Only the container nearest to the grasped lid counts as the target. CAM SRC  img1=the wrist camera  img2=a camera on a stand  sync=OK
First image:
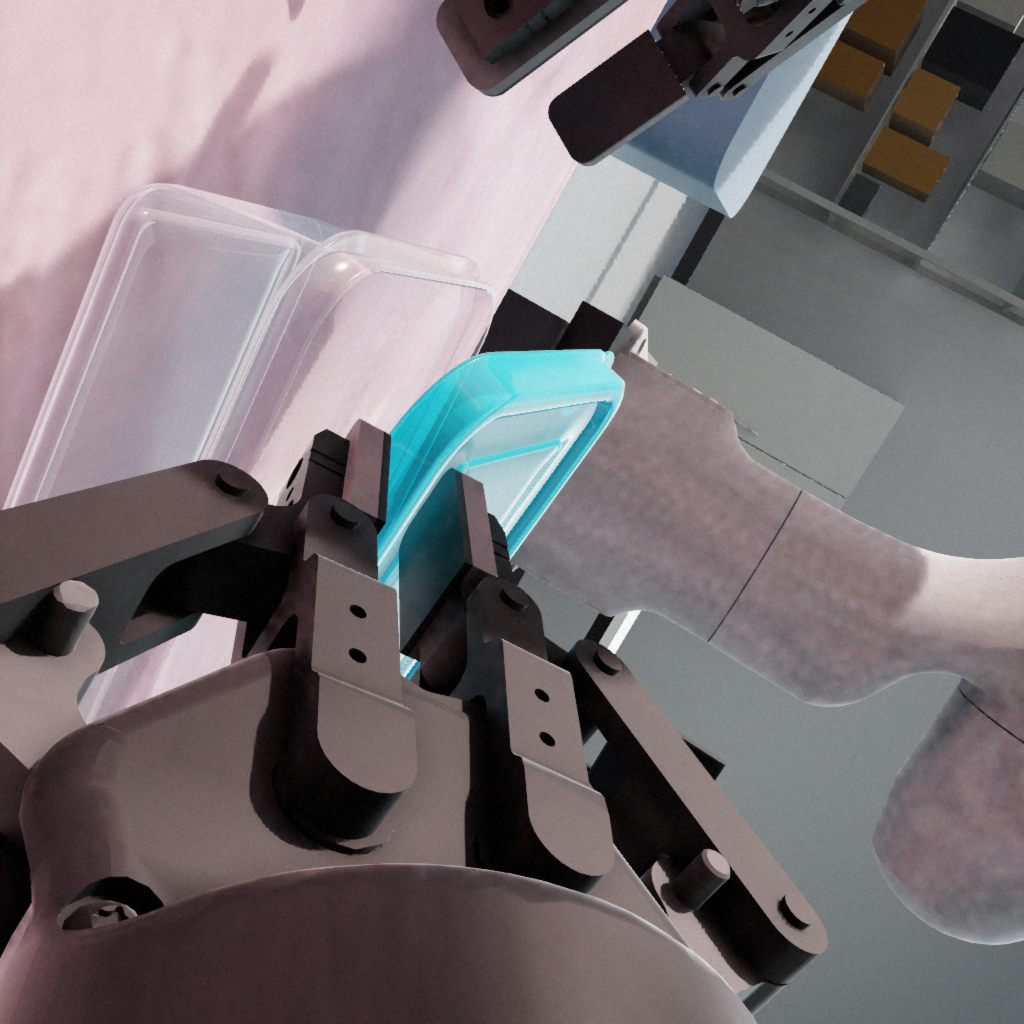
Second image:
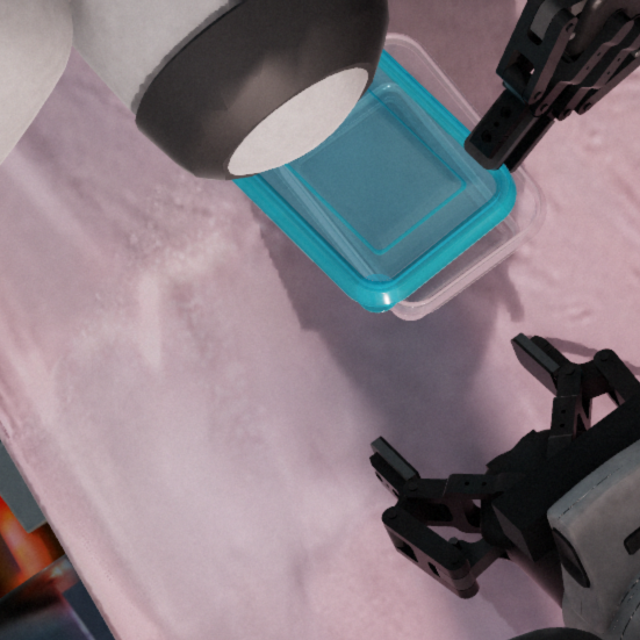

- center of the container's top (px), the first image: (323, 527)
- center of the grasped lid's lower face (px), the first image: (395, 577)
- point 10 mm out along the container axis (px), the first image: (356, 548)
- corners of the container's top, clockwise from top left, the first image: (345, 253), (512, 286), (310, 687), (85, 829)
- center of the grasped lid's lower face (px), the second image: (360, 166)
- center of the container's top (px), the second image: (402, 167)
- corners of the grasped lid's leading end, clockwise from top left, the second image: (187, 137), (346, 16), (534, 195), (375, 323)
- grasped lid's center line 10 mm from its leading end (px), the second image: (360, 156)
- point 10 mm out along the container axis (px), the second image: (403, 161)
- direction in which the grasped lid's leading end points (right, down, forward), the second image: [-0.01, 0.45, 0.89]
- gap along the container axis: 16 mm
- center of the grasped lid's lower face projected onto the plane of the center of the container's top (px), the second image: (359, 176)
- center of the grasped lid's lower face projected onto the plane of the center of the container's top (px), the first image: (345, 545)
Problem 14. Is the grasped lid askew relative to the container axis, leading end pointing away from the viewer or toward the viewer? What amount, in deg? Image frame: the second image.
toward, 9°
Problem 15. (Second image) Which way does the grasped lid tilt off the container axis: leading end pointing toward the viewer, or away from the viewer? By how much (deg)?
toward, 9°
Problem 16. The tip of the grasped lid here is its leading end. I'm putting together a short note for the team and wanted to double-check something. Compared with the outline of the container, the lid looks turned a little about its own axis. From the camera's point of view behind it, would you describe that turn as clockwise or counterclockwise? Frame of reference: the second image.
Counterclockwise
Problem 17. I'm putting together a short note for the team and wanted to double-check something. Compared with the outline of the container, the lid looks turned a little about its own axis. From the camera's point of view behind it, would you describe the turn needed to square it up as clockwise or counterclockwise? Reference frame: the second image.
Clockwise
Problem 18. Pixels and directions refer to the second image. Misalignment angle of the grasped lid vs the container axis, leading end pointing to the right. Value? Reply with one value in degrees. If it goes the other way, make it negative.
2
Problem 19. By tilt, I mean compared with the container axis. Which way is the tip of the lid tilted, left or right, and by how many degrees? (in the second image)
Right, 2 degrees
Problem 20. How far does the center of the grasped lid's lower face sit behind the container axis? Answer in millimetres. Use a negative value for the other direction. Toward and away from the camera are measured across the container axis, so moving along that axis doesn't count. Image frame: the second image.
-6
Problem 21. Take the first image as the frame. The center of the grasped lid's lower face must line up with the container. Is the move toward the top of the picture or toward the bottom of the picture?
up
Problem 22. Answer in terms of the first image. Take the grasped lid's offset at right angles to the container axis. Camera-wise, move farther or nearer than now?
Nearer
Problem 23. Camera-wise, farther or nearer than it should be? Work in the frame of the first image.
Farther
